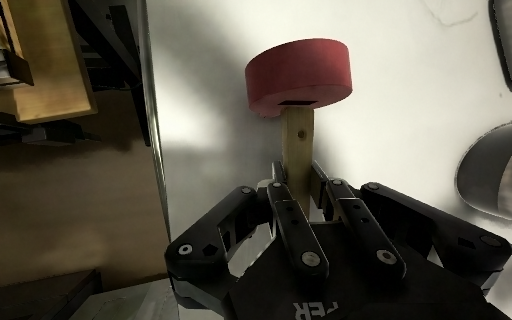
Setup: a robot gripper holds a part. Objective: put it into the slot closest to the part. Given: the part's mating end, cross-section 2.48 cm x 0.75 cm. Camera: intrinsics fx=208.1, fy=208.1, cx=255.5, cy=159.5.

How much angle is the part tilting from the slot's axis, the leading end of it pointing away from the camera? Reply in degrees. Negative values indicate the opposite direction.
-4

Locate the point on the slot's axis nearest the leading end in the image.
(298, 106)

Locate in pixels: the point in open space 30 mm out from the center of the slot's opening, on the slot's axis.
(302, 145)

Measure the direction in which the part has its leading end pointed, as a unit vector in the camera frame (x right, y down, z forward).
[-0.04, -0.99, -0.10]

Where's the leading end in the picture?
(297, 107)

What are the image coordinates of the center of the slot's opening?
(298, 102)

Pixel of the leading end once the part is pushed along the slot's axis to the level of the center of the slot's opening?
(297, 104)

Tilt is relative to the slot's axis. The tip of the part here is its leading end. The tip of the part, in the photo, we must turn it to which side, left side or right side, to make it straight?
left

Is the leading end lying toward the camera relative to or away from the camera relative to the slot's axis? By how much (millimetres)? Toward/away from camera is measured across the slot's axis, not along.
Unclear from this view: somewhere between 2.0 mm toward and 11.0 mm away. I'd look again from closer, or from another side.

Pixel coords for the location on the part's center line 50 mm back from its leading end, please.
(298, 176)

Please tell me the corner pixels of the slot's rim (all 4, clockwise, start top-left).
(276, 105), (285, 100), (319, 100), (309, 105)

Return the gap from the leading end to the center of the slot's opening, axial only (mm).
2.3 mm
